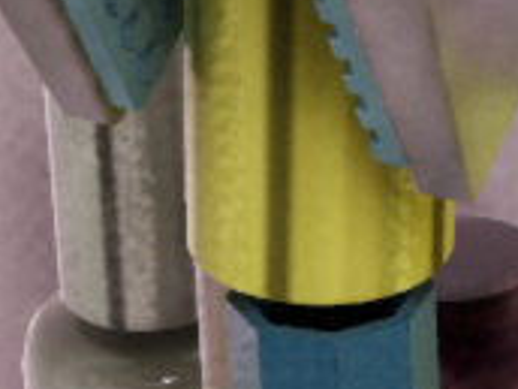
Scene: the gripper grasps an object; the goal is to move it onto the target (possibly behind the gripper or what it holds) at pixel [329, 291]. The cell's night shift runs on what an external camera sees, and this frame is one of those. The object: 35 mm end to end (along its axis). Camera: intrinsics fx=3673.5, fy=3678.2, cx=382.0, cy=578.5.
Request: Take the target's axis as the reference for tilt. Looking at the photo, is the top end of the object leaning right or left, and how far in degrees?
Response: Right, 3°
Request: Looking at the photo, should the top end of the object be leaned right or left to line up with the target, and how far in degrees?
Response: Left, 3°
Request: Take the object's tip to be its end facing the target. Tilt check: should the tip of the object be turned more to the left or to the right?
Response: right
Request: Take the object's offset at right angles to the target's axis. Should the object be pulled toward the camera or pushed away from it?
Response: pulled
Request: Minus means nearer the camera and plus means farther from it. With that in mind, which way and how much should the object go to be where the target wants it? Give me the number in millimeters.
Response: -4.1 mm
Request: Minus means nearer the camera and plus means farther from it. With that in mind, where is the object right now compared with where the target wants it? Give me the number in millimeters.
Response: +4.1 mm
